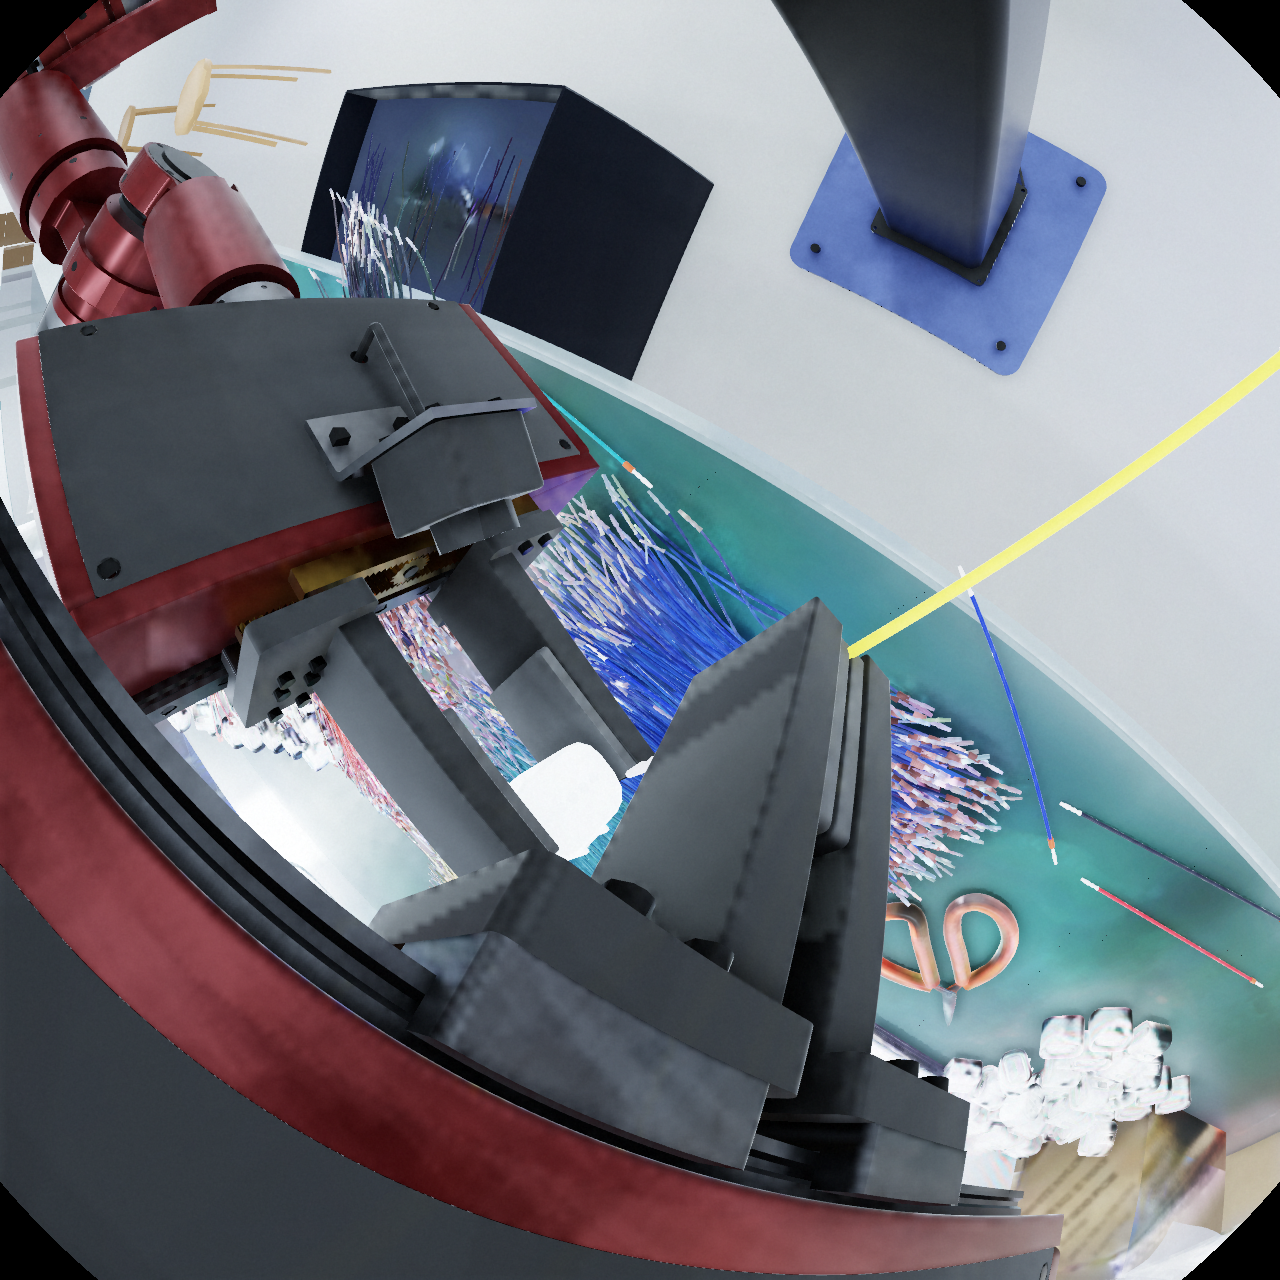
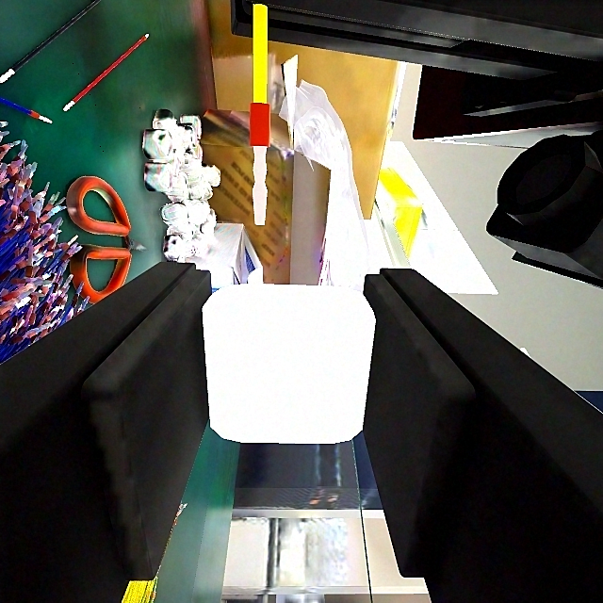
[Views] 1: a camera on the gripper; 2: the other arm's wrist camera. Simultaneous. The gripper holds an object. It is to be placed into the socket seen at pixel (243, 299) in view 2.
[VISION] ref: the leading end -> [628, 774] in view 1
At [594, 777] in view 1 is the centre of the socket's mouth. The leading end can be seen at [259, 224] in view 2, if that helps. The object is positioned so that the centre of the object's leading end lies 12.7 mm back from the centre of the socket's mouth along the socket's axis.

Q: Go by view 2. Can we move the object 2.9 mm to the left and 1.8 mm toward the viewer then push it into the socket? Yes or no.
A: Yes. It's already straight, so go ahead.
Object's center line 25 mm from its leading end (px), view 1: [711, 730]
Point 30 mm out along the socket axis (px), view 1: [684, 730]
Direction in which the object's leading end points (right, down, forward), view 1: [-0.62, 0.47, 0.63]
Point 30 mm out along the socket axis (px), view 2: [238, 104]
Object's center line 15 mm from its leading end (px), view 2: [260, 124]
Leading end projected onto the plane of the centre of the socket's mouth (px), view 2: [260, 295]
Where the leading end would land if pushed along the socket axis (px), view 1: [593, 791]
